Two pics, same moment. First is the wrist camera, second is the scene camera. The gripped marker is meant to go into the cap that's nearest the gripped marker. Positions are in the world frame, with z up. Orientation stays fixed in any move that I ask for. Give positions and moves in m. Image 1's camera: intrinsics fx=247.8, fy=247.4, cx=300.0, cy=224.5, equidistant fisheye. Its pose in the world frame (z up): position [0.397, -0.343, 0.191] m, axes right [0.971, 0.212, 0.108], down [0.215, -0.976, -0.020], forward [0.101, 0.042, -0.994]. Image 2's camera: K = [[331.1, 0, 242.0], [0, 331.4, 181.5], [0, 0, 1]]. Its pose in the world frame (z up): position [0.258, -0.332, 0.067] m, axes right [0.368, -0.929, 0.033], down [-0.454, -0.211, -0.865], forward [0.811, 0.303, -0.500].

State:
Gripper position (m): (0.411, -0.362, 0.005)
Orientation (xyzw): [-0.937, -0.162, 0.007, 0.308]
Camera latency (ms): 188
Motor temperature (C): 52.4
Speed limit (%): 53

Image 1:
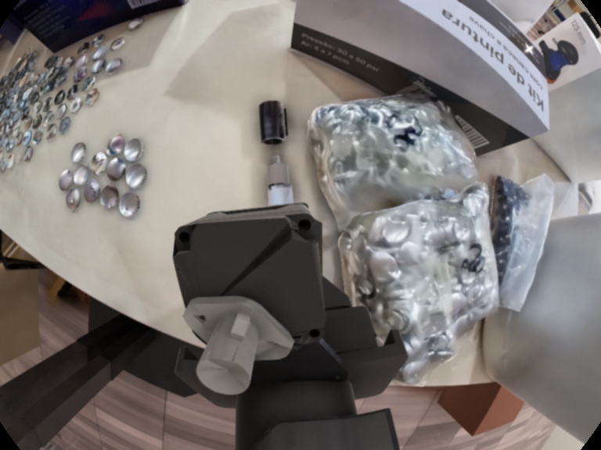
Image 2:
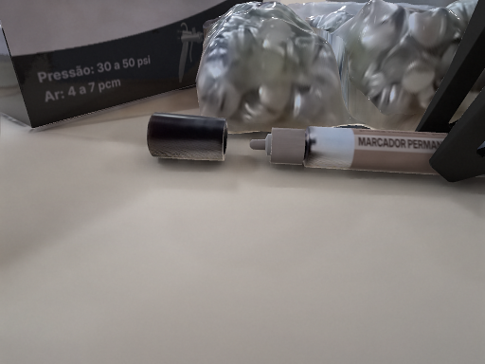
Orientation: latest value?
[-0.937, -0.162, 0.007, 0.308]
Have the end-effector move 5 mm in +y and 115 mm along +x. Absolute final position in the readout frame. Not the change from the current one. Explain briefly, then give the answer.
Now at (0.411, -0.362, 0.005)
Move by (0.115, 0.005, 0.000)
x: 0.411 + 0.115 = 0.526
y: -0.362 + 0.005 = -0.357
z: 0.005 + 0.000 = 0.005
Answer: (0.526, -0.357, 0.005)
